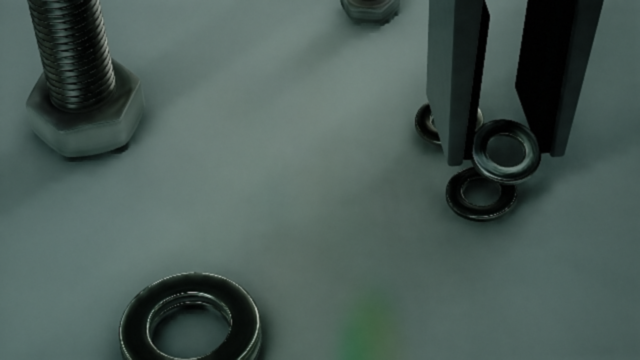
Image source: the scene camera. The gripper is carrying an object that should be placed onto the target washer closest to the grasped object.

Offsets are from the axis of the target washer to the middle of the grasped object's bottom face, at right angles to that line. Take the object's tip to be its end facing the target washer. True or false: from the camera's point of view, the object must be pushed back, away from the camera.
False
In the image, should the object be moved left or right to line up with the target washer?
Left
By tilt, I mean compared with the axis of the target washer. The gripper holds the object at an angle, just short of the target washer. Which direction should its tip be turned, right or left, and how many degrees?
Right, 9 degrees
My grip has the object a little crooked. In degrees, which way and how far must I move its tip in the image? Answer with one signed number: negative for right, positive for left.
-9°
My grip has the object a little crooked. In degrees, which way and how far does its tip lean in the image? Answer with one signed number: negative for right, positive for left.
9°
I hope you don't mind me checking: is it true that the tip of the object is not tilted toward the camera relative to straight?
Yes
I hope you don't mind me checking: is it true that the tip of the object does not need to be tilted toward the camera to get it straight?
No
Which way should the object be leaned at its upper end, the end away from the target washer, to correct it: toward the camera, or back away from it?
Back away from it
